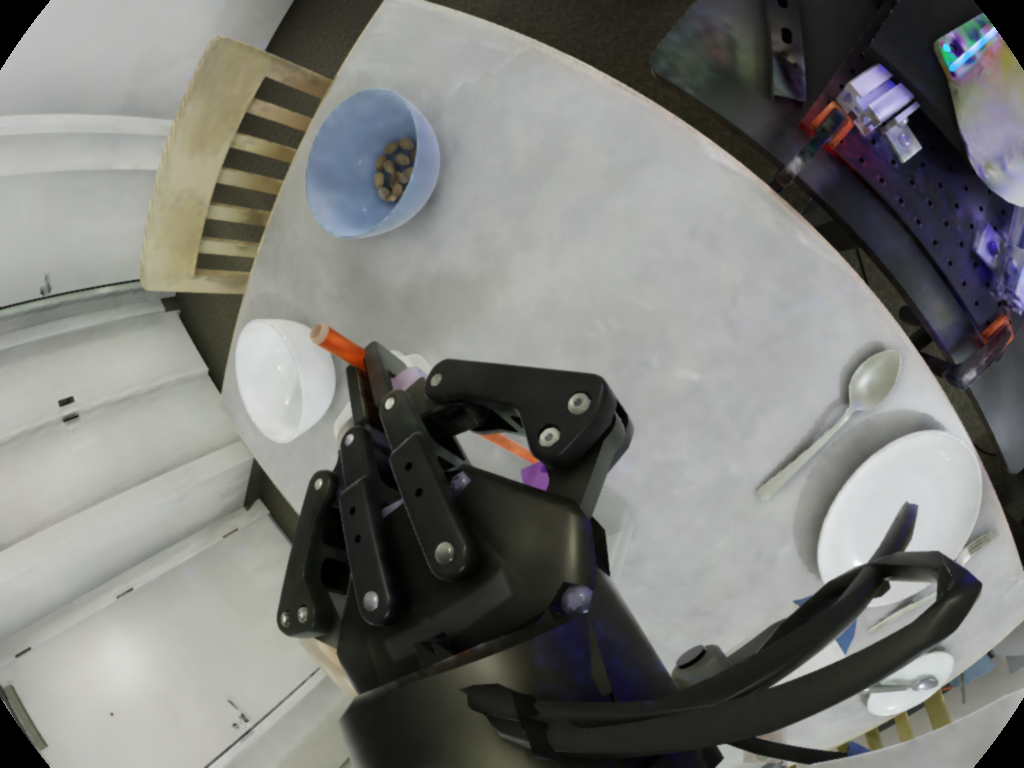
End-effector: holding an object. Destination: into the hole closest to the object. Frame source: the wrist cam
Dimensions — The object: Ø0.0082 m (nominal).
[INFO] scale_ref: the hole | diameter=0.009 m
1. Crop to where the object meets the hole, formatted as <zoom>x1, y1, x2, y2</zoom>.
<zoom>480, 390, 580, 490</zoom>
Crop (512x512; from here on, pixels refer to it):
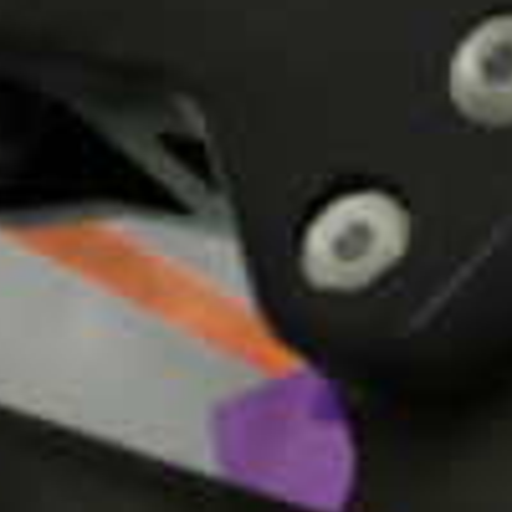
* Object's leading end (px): [278, 353]
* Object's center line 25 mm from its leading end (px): [221, 322]
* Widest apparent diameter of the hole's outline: 56 px
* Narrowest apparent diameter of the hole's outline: 44 px
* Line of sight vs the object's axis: 23°
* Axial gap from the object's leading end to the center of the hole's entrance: 10.6 mm
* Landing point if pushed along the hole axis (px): [313, 374]
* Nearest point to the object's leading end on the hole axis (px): [299, 379]
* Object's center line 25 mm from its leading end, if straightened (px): [188, 300]

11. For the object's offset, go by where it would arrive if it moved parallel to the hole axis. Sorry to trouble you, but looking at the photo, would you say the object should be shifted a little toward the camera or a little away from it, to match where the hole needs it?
toward

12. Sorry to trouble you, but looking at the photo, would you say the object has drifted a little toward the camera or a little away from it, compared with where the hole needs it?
away

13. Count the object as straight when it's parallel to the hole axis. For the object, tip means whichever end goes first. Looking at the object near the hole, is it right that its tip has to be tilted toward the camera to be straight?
Yes

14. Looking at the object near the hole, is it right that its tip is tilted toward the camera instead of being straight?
No
